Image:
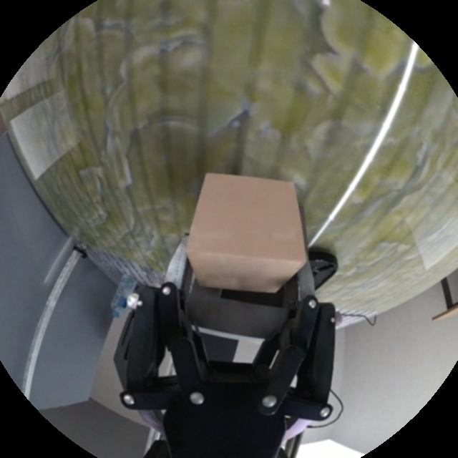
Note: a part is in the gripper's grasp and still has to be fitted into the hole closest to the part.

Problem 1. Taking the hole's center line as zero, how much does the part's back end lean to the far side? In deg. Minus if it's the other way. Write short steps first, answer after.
If it were straight, the part would be seen about 31° from end-on
It's seen about 26° from end-on
Its back end leans 31 - 26 = 5° to the near side, so its leading end points to the far side
Answer: -5

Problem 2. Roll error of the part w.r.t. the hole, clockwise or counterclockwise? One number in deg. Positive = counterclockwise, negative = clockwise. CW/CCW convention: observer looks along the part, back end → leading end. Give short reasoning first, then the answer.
Across its leading end, its midline runs from [204, 252] to [275, 259]
Matched to the hole, that would run from [205, 249] to [275, 262]
So it's rolled about 6° counterclockwise
Answer: +6

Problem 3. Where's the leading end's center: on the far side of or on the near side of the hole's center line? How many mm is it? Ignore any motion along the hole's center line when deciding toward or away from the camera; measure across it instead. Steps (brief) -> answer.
Leading end at [240, 256], hole at [262, 269]
Gap along the axis ≈ 4.4 mm
Pushed straight in, it lands at [239, 258]
Its miss has a component of 3.7 px to the far side
Scale that way ≈ 1.02 px/mm
Offset = 3.7 / 1.02 = 3.6 mm
Answer: Far side, 3.6 mm

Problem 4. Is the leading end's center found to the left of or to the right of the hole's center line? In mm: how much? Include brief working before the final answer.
Leading end at [240, 256], hole at [262, 269]
Gap along the axis ≈ 4.4 mm
Pushed straight in, it lands at [239, 258]
Its miss has a component of 24.8 px left
Scale that way ≈ 1.17 px/mm
Offset = 24.8 / 1.17 = 21.2 mm
Answer: Left, 21.2 mm

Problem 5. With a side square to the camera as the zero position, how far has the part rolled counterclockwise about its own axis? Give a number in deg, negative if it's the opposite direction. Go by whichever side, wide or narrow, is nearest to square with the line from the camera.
+7
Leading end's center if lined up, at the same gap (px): [263, 267]
